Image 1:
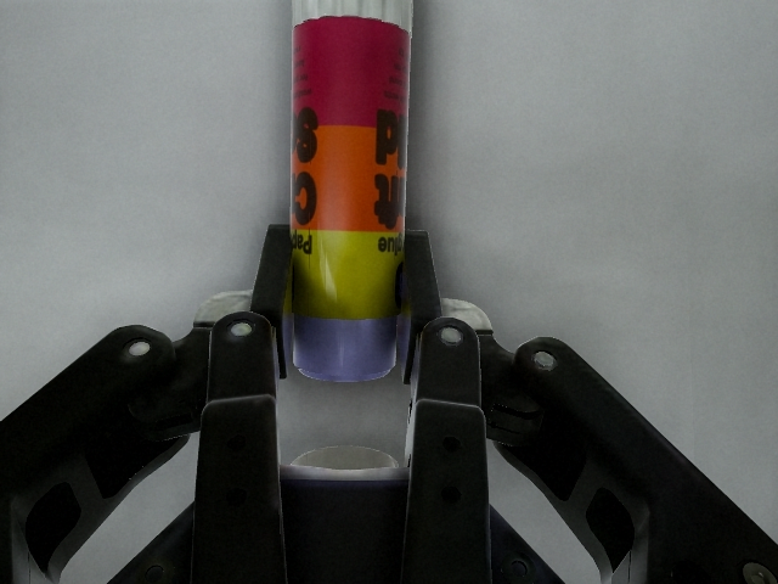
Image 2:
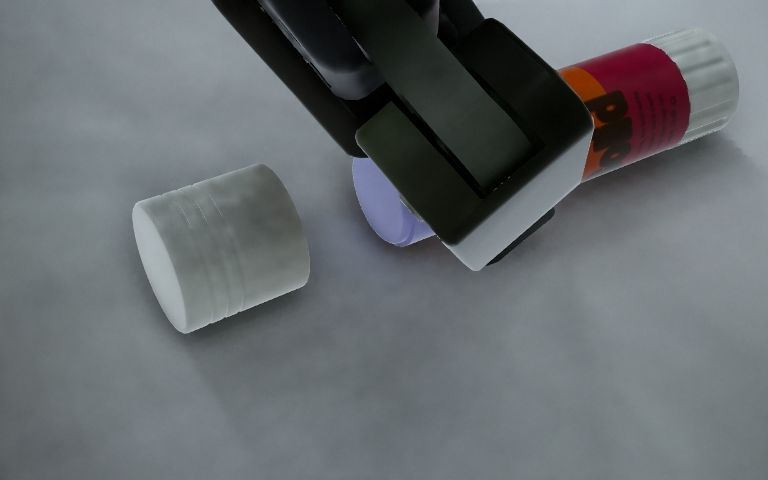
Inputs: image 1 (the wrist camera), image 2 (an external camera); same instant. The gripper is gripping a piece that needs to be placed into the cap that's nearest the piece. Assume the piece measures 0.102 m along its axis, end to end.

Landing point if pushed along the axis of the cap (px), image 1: x=343, y=463
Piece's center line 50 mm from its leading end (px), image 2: x=547, y=134
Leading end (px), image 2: x=376, y=195
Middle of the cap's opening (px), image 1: x=344, y=465
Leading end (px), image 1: x=344, y=370
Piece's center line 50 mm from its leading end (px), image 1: x=348, y=178

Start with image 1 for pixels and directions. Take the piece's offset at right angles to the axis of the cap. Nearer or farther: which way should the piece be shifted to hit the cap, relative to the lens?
Nearer

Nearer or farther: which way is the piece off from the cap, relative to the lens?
Farther
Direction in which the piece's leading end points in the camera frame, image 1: [-0.03, 0.99, 0.12]

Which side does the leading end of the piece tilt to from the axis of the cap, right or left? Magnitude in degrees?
Left, 1 deg
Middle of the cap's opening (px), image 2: x=278, y=225
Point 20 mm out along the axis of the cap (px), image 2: x=356, y=197
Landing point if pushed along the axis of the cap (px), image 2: x=278, y=231
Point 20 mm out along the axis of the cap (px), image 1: x=344, y=392
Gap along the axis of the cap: 25.6 mm

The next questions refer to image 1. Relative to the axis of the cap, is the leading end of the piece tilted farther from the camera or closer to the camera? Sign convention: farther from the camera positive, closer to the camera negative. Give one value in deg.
0

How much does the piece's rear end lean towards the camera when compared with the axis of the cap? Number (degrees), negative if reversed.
0

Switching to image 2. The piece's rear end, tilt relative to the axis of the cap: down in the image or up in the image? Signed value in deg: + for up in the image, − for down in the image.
0
